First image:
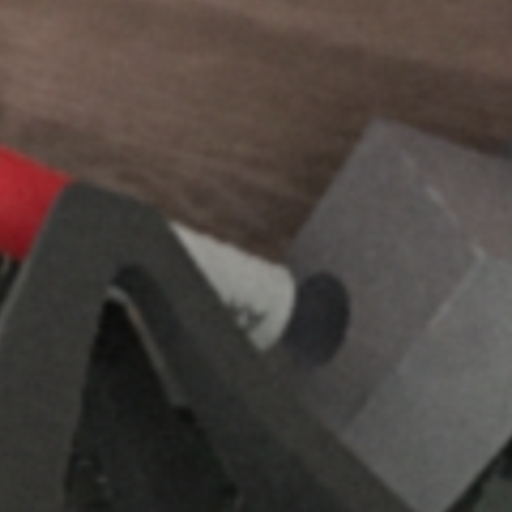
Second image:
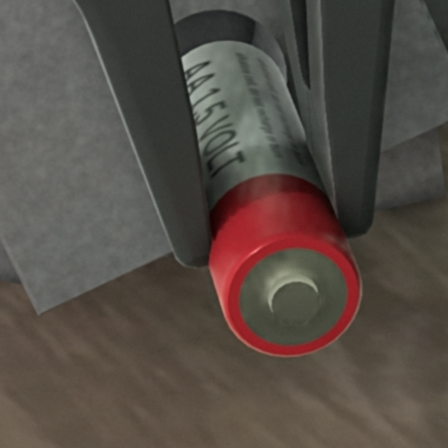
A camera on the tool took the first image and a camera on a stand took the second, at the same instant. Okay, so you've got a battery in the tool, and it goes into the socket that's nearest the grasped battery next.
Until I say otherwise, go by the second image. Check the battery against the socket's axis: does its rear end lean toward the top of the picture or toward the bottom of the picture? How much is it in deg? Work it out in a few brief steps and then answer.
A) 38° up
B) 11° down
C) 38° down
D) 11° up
Leading end at (222, 96)
50 mm back along its center line: (295, 303)
If it were straight, that would be at (278, 215)
The difference has a component of 90.6 px toward the bottom of the picture
At about 9.86 px/mm, that's 90.6 / 9.86 = 9.2 mm
Its rear end leans asin(9.2 / 50) = 11° that way, so its leading end points toward the top of the picture
Answer: B
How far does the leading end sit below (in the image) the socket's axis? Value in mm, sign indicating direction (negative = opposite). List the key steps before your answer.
Leading end at (222, 96), socket at (215, 79)
Gap along the axis ≈ 9.2 mm
Pushed straight in, it lands at (213, 77)
Its miss has a component of 1.5 px toward the top of the picture
Scale that way ≈ 8.65 px/mm
Offset = 1.5 / 8.65 = 0.2 mm
Answer: -0.2
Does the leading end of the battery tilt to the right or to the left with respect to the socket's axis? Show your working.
Leading end at (222, 96)
50 mm back along its center line: (295, 303)
If it were straight, that would be at (278, 215)
The difference has a component of 19.8 px to the right
At about 10.2 px/mm, that's 19.8 / 10.2 = 1.9 mm
Its rear end leans asin(1.9 / 50) = 2° that way, so its leading end points to the left
Answer: Left
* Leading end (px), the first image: (270, 311)
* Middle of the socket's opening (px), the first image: (316, 320)
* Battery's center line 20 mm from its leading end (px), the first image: (156, 266)
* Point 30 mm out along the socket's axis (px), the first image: (151, 284)
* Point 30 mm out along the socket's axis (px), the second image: (246, 144)
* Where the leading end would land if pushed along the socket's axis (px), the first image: (317, 321)
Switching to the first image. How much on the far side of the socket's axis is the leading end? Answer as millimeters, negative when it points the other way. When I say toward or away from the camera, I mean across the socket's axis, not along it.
-0.3
